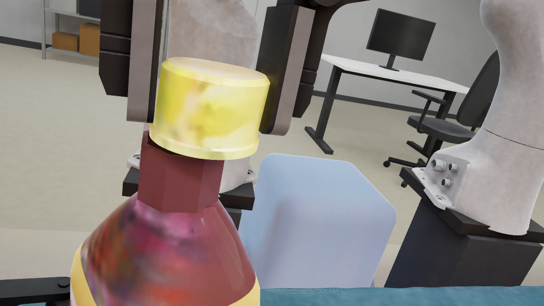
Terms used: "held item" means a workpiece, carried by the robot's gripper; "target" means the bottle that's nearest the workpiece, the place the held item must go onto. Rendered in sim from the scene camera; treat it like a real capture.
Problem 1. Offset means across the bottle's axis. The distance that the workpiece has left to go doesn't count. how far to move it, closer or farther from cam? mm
farther, 5.0 mm

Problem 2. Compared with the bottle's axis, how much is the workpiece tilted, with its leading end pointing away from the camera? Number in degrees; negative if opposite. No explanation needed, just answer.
-1

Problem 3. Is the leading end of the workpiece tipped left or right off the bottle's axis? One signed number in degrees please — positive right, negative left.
0

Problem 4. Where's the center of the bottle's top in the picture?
(184, 140)

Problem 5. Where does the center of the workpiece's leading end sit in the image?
(205, 139)

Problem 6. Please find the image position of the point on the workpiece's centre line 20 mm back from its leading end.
(215, 76)

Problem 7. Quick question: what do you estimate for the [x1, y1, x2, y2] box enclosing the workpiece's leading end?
[149, 121, 256, 161]

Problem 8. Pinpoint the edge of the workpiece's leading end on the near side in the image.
(203, 161)

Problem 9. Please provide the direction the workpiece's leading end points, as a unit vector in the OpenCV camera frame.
[-0.22, 0.91, 0.35]

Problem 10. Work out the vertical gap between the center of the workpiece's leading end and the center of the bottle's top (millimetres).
3.3 mm

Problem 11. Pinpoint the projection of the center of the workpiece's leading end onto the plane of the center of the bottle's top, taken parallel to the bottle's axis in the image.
(203, 149)

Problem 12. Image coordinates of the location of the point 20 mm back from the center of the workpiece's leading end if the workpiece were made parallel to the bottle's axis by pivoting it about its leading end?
(214, 76)
